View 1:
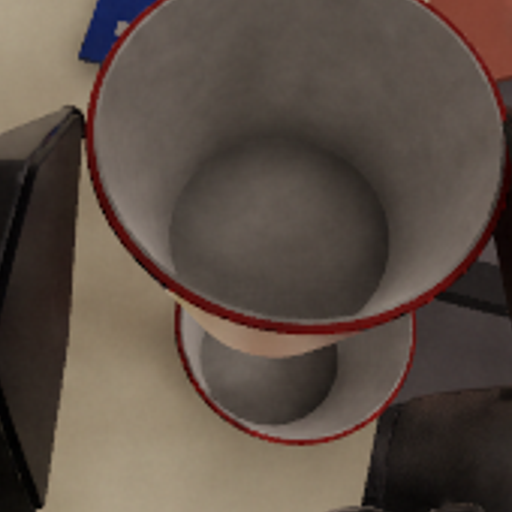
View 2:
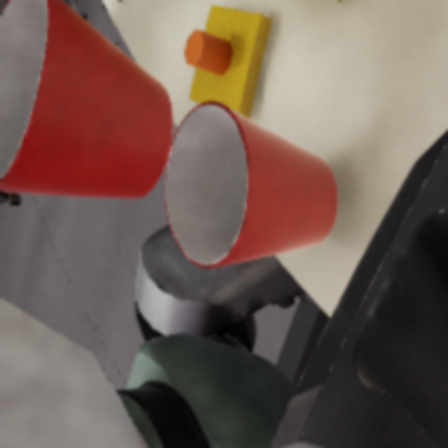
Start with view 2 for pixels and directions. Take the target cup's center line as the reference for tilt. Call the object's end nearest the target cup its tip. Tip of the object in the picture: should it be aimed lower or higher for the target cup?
higher
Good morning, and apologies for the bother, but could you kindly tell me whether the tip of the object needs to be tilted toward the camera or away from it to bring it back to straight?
Toward
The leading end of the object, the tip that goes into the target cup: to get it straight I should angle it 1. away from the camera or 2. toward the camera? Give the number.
2
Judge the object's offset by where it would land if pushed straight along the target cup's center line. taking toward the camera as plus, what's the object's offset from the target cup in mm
+6 mm
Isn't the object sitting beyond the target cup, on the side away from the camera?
No
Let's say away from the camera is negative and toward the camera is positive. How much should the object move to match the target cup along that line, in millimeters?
-6 mm
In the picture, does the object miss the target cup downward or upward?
It misses upward in the picture.
